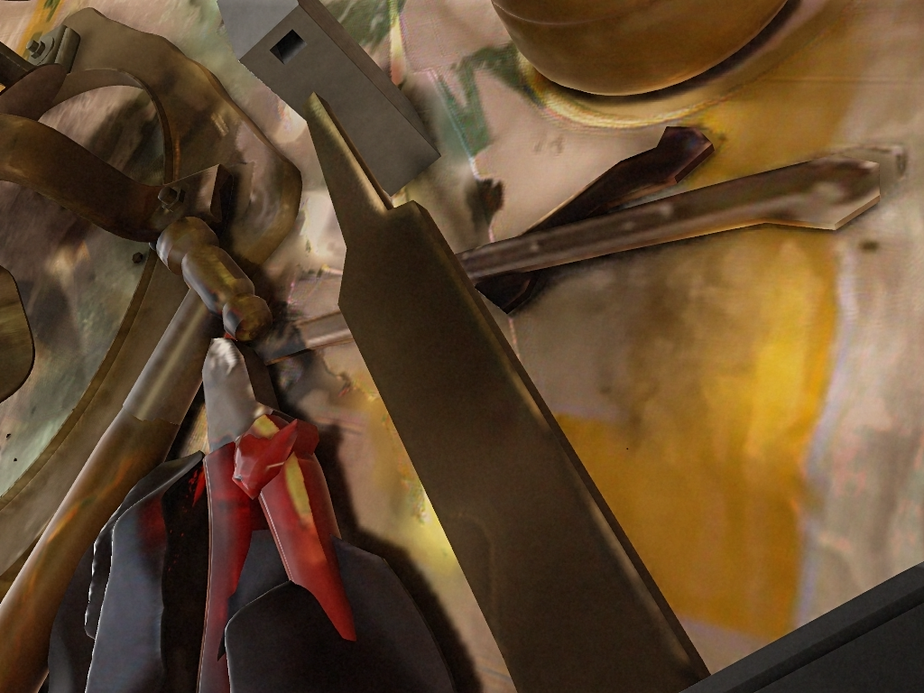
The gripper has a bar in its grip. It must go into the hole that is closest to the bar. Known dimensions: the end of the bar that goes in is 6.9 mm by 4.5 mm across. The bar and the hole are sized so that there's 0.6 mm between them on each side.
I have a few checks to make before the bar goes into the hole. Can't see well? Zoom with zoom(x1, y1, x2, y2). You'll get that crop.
zoom(220, 0, 440, 220)
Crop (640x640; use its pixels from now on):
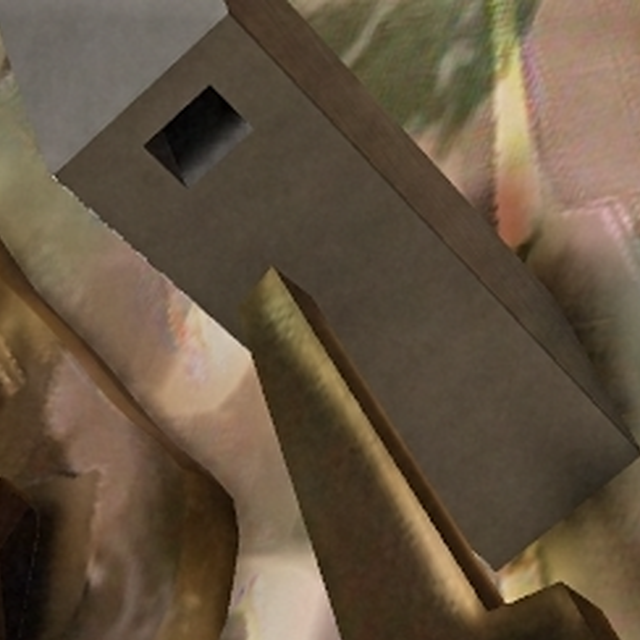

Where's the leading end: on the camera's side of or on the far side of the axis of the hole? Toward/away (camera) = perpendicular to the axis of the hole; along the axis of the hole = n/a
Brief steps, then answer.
Leading end at (273, 301), hole at (198, 137)
Gap along the axis ≈ 18.9 mm
Pushed straight in, it lands at (221, 182)
Its miss has a component of 50.3 px away from the camera
Scale that way ≈ 10.68 px/mm
Offset = 50.3 / 10.68 = 4.7 mm
=> Far side

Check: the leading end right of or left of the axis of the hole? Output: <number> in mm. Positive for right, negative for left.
0.3

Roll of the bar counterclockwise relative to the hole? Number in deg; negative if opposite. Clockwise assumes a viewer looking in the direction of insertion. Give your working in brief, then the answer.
Across its leading end, its midline runs from (254, 322) to (293, 280)
Matched to the hole, that would run from (252, 320) to (295, 282)
So it's rolled about 5° counterclockwise
=> 5

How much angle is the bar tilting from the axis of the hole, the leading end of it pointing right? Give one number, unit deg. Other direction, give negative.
-1

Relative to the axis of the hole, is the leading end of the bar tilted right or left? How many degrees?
1 deg left
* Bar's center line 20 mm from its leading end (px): (337, 439)
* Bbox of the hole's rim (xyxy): [142, 84, 254, 189]
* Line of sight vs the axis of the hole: 31 deg
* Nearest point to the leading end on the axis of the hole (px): (250, 256)
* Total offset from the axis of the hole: 4.7 mm
